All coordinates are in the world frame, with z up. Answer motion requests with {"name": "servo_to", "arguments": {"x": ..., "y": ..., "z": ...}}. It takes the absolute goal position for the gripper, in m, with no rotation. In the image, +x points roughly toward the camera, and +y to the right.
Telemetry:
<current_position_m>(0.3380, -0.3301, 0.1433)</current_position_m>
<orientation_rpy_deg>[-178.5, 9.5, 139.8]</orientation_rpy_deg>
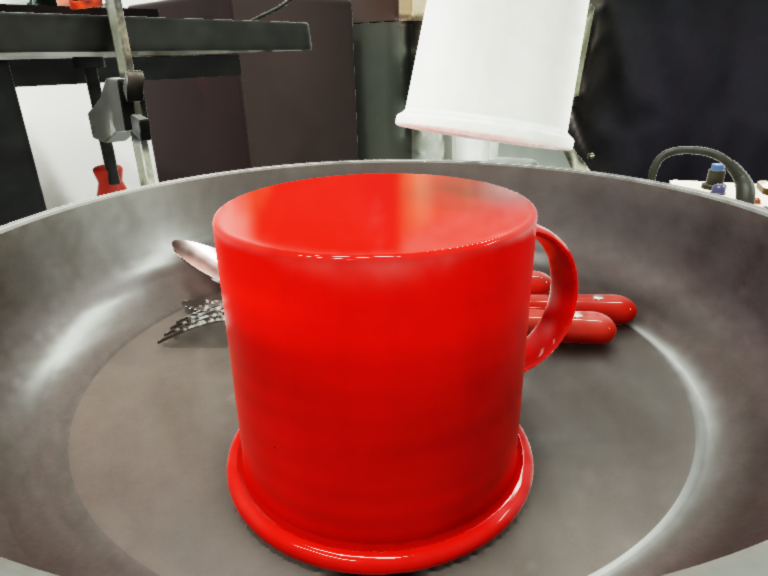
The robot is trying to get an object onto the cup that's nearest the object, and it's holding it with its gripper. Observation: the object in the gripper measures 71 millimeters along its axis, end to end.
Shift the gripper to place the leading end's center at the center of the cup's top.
{"name": "servo_to", "arguments": {"x": 0.3525, "y": -0.3568, "z": 0.1289}}

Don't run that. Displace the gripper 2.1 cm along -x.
{"name": "servo_to", "arguments": {"x": 0.3170, "y": -0.3301, "z": 0.1433}}

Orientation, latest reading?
[-178.5, 9.5, 139.8]
